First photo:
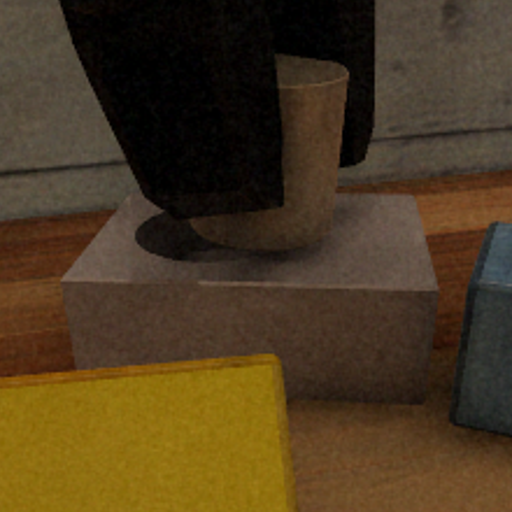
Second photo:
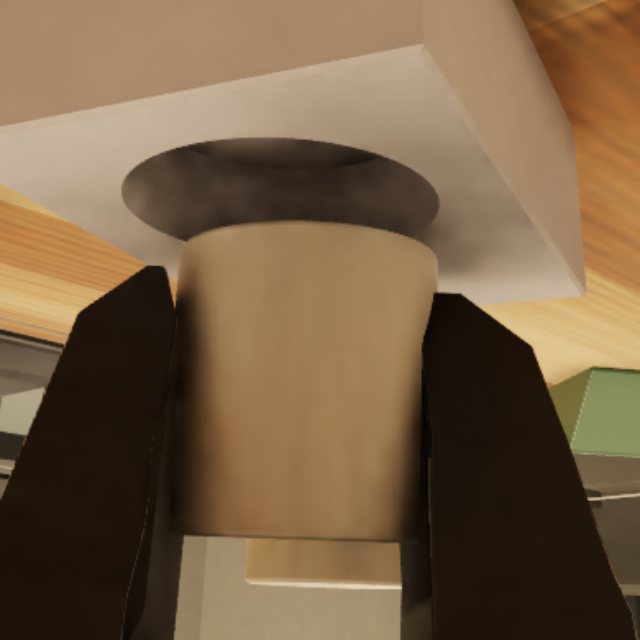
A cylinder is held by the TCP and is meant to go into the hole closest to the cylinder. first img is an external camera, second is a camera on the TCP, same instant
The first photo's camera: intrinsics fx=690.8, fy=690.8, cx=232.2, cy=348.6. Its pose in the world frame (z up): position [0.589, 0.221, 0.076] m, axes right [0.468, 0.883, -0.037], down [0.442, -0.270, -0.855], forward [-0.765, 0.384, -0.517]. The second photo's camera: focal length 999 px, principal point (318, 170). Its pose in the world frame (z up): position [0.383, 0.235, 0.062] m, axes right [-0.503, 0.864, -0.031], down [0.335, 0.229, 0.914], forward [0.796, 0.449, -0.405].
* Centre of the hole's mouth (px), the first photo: (214, 229)
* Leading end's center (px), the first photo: (260, 222)
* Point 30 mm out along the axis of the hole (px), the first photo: (206, 74)
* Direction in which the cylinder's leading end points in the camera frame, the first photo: [-0.02, 0.84, 0.55]
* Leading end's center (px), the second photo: (308, 256)
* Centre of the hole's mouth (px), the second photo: (280, 206)
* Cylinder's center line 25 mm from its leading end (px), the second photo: (300, 493)
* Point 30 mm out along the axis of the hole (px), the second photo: (265, 511)
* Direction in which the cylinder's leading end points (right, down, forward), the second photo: [0.03, -0.94, 0.34]
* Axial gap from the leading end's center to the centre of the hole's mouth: 2.2 mm
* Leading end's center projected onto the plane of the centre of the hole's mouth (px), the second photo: (309, 237)
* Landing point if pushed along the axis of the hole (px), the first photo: (260, 232)

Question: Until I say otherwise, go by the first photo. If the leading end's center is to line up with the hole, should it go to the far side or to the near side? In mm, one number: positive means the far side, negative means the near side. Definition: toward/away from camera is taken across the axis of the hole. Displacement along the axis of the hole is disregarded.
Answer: 2.5

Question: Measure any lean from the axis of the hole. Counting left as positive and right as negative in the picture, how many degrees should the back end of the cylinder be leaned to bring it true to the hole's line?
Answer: 3°

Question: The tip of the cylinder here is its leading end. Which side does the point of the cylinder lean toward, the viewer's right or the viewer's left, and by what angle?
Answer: The viewer's left, 3°

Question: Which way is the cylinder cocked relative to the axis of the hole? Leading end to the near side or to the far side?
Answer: Far side

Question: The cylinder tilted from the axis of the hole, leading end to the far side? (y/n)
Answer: Yes
